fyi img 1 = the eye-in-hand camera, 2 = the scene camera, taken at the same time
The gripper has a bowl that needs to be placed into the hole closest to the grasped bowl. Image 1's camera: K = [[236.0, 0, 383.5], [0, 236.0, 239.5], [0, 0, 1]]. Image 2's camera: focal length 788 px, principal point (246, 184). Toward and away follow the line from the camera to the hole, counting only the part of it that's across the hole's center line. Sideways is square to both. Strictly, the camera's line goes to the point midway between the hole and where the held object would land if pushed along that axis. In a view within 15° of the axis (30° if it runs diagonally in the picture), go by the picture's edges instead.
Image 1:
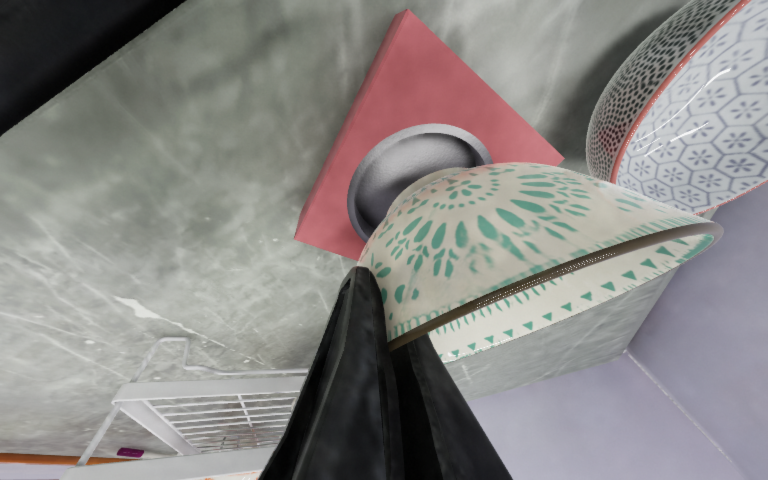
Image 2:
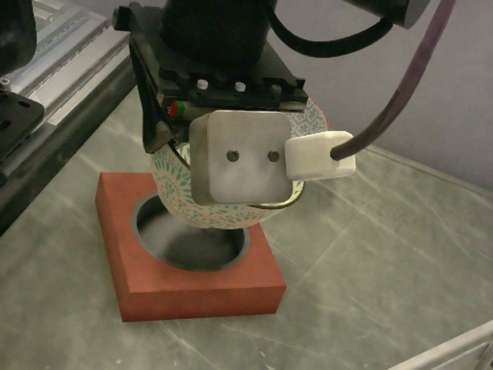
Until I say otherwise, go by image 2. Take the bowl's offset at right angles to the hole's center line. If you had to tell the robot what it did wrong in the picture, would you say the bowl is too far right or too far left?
I'd say it's too far left.
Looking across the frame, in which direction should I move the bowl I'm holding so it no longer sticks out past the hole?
To the right.
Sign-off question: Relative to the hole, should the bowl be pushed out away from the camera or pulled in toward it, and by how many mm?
In toward the camera, 5.1 mm
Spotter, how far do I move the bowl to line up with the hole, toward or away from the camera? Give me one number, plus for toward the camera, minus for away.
+5.1 mm
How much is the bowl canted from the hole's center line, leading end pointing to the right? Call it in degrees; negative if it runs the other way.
-16.9
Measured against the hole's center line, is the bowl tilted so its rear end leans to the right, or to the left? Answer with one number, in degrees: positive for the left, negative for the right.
-16.9
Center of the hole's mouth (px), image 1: (421, 203)
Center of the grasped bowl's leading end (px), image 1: (434, 210)
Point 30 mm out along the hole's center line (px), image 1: (436, 234)
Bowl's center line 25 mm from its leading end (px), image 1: (456, 250)
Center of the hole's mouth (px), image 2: (191, 228)
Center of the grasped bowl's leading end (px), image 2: (189, 199)
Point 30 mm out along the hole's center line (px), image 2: (200, 197)
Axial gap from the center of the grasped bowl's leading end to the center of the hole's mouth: 20.9 mm
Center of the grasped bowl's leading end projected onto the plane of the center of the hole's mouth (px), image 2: (183, 221)
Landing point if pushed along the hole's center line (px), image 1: (424, 190)
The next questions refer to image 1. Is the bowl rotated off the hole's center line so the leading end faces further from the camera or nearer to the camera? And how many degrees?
16.8° nearer
